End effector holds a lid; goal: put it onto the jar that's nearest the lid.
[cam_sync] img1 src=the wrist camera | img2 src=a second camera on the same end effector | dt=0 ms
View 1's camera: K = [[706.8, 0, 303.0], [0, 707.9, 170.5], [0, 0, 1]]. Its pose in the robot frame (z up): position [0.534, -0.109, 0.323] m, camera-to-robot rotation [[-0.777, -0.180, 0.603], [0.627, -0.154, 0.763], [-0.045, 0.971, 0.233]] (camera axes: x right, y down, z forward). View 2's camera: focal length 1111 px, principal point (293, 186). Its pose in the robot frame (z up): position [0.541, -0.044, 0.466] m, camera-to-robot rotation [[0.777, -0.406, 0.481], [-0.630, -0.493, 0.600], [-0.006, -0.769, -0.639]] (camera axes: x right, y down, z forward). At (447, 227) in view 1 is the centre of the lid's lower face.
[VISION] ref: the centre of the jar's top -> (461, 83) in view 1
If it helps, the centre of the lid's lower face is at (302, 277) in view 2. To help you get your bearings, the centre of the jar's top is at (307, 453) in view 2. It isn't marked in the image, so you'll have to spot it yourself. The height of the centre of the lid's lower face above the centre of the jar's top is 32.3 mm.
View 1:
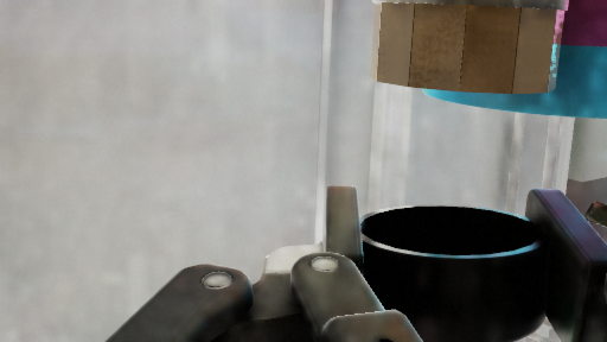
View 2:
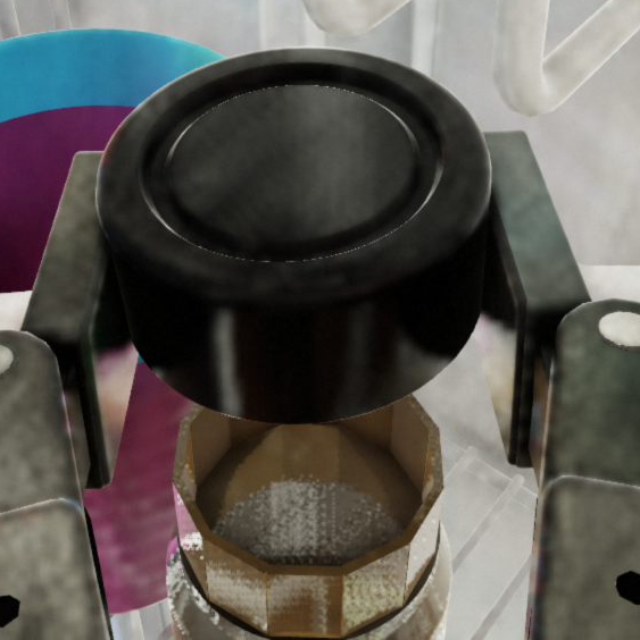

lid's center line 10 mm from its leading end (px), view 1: (446, 270)
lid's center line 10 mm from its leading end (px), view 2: (297, 218)
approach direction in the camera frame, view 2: [0.01, 0.77, 0.64]
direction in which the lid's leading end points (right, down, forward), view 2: [0.07, 0.74, 0.67]
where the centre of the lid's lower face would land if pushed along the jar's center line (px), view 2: (302, 443)
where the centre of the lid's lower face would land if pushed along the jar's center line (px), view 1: (461, 82)

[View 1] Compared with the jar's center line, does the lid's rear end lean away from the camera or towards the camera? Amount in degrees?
1 deg towards

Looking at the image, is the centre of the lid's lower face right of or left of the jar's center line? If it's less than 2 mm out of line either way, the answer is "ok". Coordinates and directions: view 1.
ok

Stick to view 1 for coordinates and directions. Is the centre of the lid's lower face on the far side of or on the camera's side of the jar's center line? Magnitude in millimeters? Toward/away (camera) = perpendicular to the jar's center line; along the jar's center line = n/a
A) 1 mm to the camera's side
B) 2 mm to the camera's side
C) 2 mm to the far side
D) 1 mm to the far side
C

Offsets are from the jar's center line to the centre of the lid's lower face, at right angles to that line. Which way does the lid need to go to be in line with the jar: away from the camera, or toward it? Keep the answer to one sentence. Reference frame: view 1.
It needs to go toward the camera.

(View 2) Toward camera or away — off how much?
2 mm away from the camera.

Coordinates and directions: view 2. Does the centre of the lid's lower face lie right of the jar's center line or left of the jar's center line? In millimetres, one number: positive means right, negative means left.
-1
